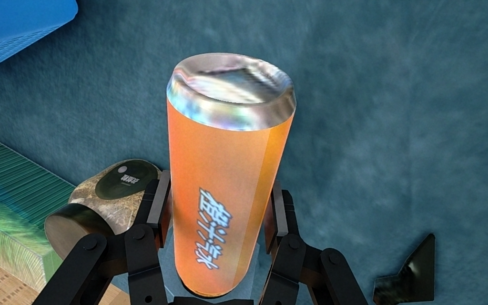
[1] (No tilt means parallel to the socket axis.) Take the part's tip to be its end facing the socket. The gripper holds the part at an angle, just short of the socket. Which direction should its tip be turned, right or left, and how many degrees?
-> Right, 2 degrees
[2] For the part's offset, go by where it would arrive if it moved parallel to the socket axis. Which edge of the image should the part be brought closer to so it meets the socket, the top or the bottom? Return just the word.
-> top
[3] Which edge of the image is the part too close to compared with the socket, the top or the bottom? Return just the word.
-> bottom
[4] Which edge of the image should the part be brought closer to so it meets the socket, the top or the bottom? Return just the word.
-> top
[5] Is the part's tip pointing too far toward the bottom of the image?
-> Yes
